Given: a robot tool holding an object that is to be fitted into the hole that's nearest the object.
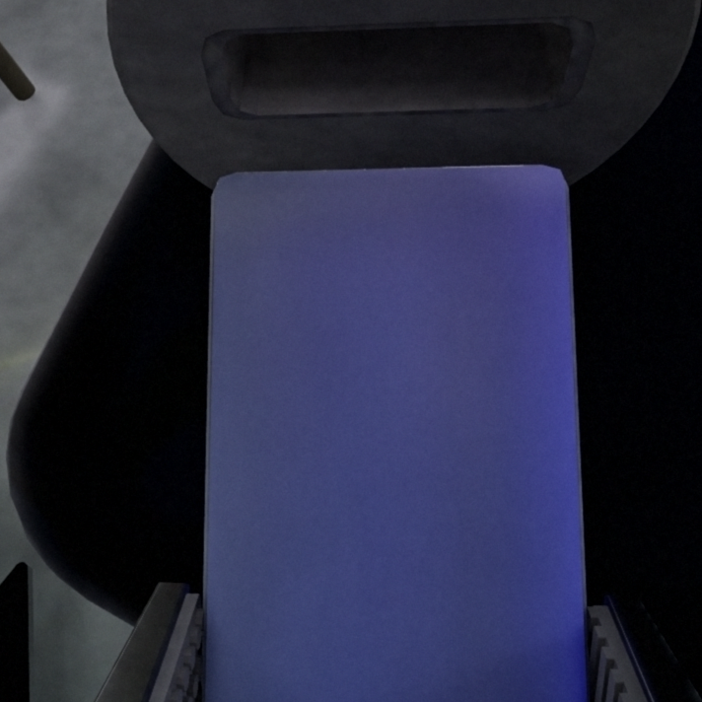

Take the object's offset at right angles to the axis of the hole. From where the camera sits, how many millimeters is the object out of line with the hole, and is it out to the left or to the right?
1.7 mm, to the left
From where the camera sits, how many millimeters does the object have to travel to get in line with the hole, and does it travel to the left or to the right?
1.7 mm, to the right
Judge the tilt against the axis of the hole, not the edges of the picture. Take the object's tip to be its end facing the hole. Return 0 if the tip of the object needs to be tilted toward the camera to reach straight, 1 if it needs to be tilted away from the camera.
1
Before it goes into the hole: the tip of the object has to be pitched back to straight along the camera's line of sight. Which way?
Away from the lens
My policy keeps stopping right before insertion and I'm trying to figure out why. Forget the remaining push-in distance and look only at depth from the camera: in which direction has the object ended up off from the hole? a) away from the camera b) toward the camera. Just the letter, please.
a
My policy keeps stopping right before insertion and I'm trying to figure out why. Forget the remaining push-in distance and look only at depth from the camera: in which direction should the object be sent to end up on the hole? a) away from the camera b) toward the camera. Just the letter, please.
b
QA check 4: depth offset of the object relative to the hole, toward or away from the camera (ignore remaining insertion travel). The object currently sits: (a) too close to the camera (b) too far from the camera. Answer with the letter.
b
